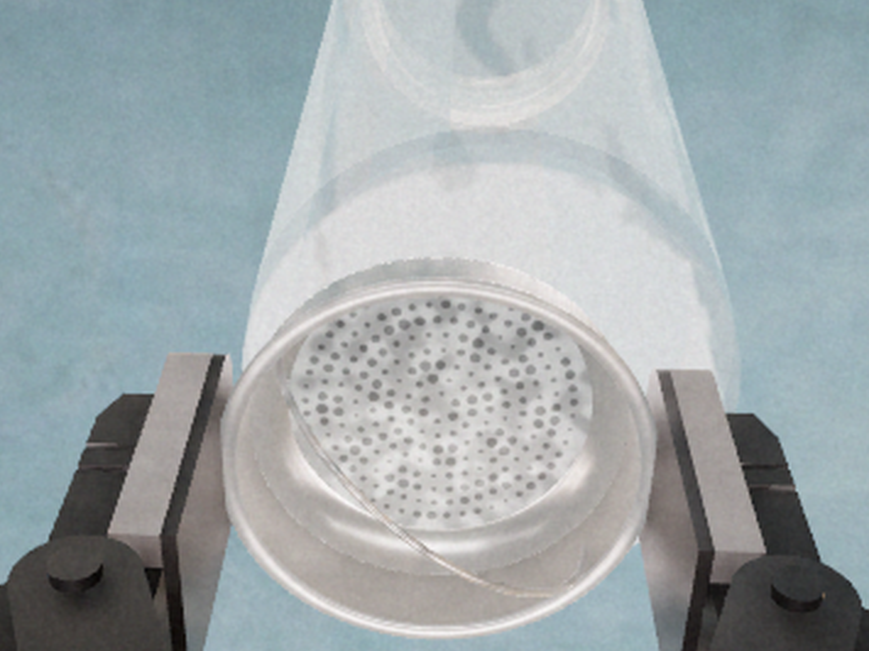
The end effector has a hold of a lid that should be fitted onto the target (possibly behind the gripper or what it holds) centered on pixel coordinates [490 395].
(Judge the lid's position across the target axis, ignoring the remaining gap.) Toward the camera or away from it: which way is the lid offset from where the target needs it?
Toward
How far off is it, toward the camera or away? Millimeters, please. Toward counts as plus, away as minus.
+4.4 mm
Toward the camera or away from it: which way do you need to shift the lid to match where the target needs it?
Away
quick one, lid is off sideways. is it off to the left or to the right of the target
to the left
